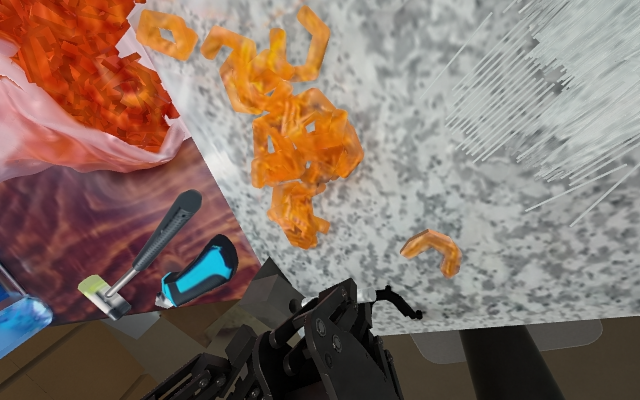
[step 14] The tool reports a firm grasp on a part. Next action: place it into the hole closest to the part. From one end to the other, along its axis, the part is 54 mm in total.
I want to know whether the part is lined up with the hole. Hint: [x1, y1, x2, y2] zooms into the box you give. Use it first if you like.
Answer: [240, 270, 340, 370]
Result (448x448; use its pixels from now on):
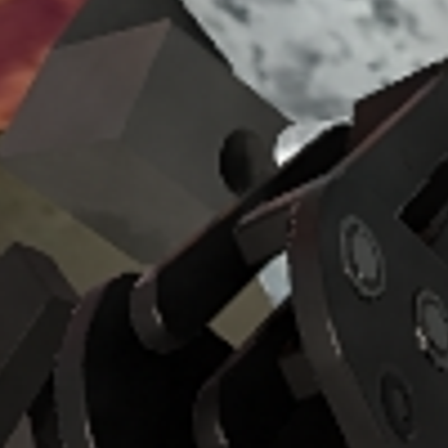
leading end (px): (293, 154)
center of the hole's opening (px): (244, 162)
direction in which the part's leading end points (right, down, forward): [-0.75, 0.34, 0.57]
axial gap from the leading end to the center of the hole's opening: 5 mm
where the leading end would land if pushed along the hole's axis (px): (271, 157)
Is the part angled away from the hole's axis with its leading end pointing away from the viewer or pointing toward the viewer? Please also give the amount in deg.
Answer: Unclear from this view: somewhere between 27 degrees toward and 4 degrees away. A closer look or another angle would help.
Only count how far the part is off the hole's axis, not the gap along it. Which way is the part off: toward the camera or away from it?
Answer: Away from the camera, 6 mm.
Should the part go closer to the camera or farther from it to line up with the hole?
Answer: Closer
